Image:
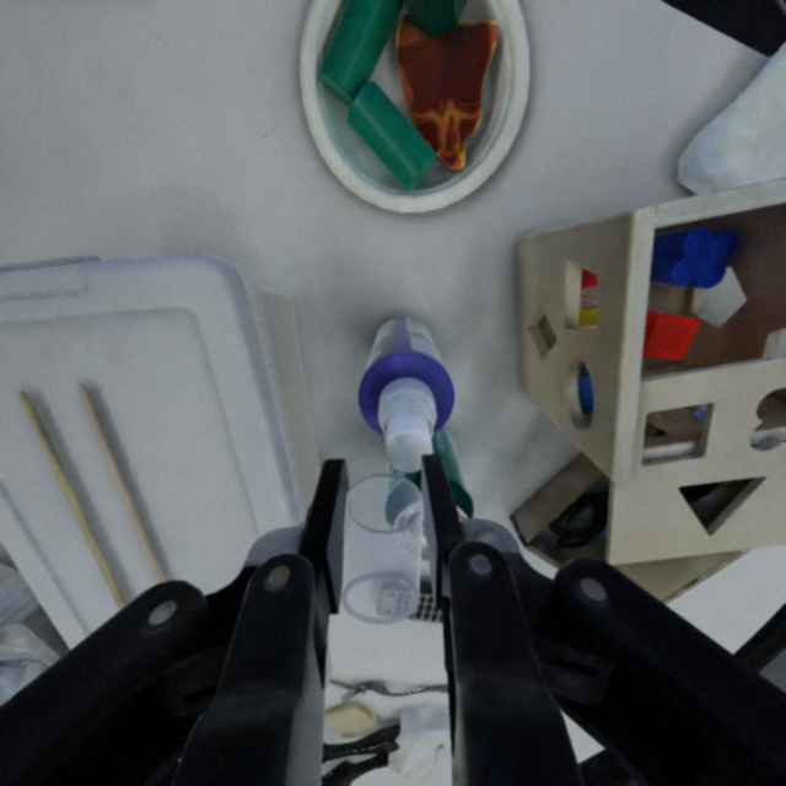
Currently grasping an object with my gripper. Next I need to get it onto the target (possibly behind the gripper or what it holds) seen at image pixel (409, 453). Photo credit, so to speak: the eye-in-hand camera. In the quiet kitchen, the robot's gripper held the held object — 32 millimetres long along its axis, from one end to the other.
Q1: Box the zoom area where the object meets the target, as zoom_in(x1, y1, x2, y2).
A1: zoom_in(300, 380, 540, 620)
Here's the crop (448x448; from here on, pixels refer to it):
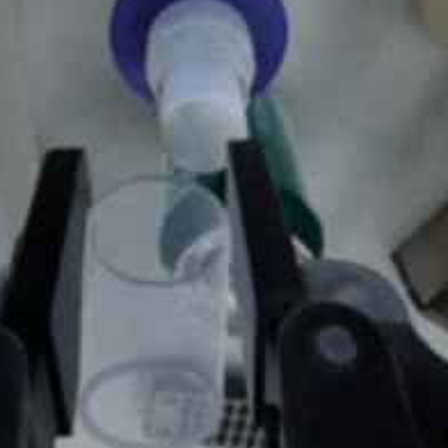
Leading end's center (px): [157, 231]
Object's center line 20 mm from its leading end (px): [153, 333]
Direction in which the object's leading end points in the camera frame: [0.00, -0.43, 0.90]
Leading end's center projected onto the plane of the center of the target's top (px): [161, 172]
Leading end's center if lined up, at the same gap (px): [207, 192]
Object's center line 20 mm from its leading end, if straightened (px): [151, 326]
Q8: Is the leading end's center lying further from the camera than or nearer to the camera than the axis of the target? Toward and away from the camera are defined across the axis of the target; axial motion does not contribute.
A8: Further
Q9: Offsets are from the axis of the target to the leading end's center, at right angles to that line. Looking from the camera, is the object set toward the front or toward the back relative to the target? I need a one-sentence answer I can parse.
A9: It is set toward the back.
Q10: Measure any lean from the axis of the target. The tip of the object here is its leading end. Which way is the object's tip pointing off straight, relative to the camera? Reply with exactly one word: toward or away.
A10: toward
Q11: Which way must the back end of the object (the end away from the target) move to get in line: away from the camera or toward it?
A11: Toward it
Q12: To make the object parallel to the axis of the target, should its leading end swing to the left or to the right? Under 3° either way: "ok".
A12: ok
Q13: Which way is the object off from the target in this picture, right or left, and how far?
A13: Left, 8.5 mm
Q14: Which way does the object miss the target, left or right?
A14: left
